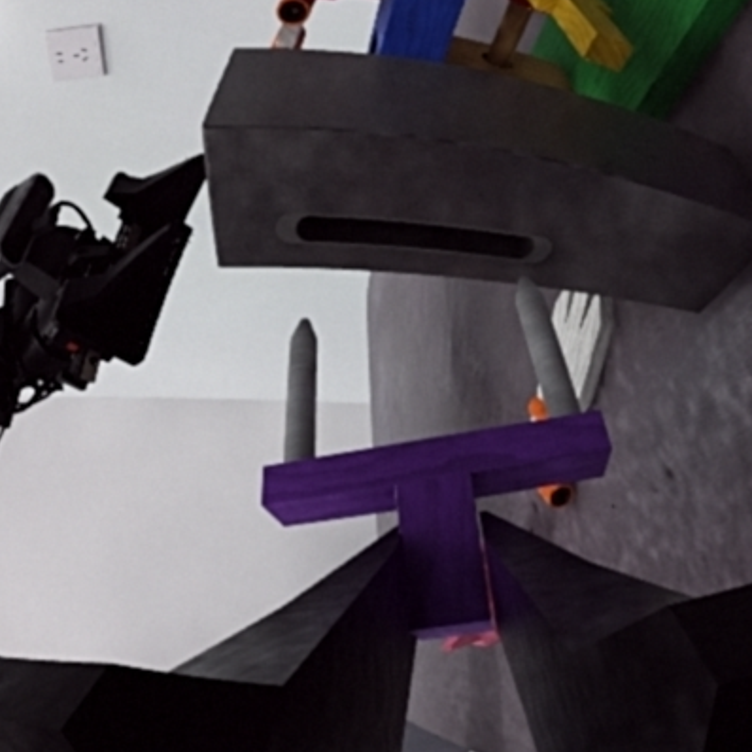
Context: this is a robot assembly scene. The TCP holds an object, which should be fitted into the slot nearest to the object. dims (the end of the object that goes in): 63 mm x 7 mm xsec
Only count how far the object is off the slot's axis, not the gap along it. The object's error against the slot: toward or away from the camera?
Away

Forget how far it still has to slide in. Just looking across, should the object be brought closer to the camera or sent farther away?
closer

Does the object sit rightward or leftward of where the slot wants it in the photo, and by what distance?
Leftward, 3.6 mm

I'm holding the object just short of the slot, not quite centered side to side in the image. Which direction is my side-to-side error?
Leftward.

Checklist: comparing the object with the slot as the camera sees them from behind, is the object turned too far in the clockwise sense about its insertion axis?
No

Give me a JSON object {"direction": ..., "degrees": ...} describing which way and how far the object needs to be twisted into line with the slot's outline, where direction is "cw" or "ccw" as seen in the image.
{"direction": "cw", "degrees": 21}

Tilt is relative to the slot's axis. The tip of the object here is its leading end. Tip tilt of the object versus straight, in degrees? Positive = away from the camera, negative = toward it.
+8°

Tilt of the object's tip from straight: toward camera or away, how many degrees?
Away, 8°
